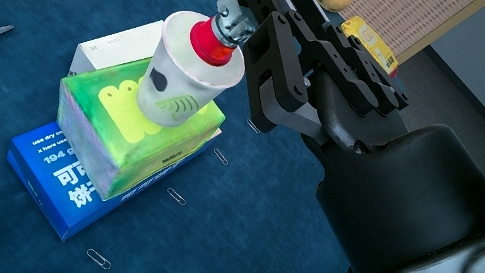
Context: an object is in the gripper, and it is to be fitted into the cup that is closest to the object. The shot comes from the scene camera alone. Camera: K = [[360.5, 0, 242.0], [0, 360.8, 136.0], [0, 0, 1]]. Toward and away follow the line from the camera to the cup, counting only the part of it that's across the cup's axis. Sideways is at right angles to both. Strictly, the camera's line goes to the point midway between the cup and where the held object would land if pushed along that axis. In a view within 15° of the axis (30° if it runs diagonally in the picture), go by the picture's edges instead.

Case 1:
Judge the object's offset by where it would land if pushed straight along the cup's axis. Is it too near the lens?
Yes
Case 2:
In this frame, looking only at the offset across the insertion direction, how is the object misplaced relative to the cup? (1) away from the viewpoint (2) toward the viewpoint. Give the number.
2
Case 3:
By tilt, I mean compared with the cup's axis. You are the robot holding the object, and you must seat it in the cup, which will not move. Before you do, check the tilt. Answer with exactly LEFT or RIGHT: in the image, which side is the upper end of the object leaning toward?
RIGHT
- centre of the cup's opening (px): (206, 48)
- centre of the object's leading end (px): (208, 46)
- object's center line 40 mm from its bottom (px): (243, 16)
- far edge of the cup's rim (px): (221, 27)
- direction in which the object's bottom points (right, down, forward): [-0.66, 0.36, 0.67]
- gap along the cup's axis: 7.4 mm
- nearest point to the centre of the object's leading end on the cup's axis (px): (210, 42)
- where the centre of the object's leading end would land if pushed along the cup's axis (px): (204, 52)
